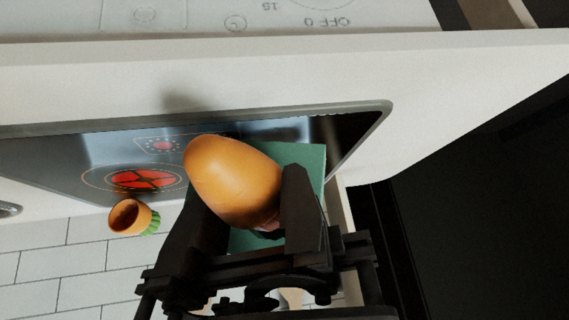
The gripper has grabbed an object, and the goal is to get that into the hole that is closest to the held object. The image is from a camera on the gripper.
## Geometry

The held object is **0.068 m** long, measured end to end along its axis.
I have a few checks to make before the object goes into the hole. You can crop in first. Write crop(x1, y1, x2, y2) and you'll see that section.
crop(160, 130, 340, 310)
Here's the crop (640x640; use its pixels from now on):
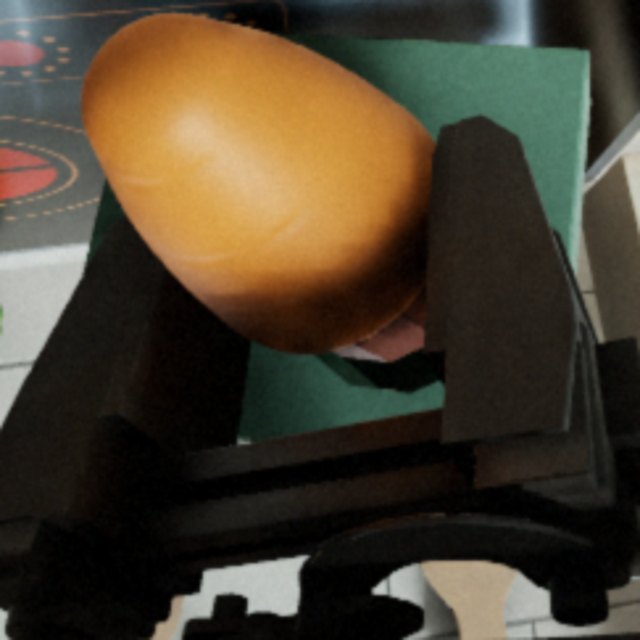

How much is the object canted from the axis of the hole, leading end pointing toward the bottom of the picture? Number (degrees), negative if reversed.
8

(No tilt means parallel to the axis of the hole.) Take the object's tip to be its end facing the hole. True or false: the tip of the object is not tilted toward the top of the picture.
True

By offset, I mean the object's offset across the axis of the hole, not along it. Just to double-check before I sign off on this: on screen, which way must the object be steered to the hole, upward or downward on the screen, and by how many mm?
Downward, 1.1 mm

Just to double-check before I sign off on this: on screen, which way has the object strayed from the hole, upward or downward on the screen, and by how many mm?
Upward, 1.1 mm

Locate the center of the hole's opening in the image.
(396, 269)

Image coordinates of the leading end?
(384, 259)

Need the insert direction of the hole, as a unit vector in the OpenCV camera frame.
[0.16, 0.31, 0.94]

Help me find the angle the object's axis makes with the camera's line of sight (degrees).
28 deg

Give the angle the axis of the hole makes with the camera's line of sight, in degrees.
15 deg

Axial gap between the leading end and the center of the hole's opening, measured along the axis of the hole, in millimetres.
Can't tell exactly from nearly end-on: about 0 to 13 mm. A look from the side would settle it.

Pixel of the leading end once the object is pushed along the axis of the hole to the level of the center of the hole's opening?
(388, 262)
